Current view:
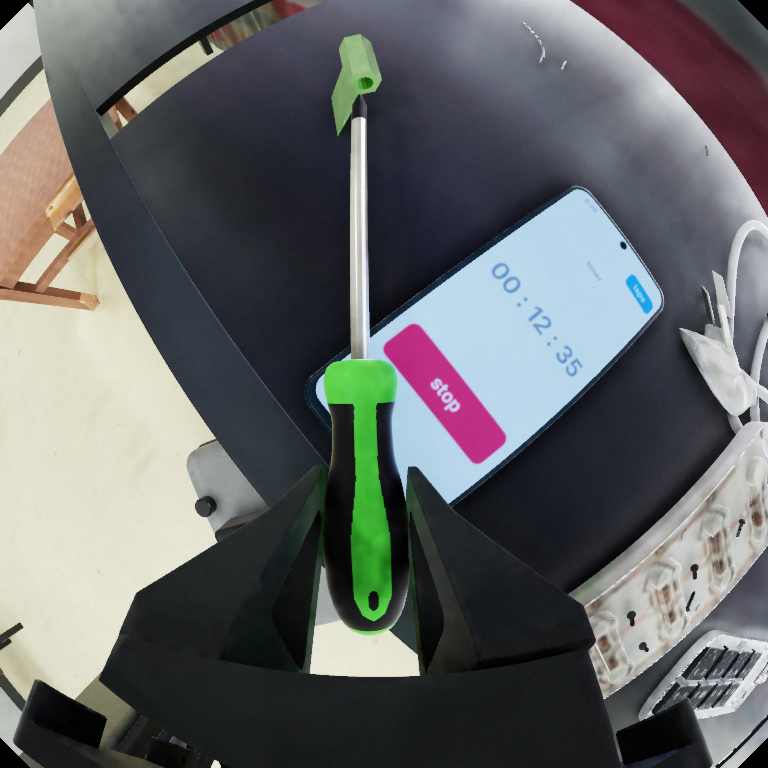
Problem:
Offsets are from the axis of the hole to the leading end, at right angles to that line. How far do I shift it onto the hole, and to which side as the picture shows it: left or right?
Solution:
3.0 mm to the right
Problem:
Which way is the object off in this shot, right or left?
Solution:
It's off to the left.
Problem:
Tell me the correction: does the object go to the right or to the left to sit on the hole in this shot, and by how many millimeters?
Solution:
To the right, 3.0 millimeters
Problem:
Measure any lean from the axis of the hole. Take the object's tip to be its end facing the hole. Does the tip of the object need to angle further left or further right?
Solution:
Further left
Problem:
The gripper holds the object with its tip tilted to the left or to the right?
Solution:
The tip is tilted to the right.
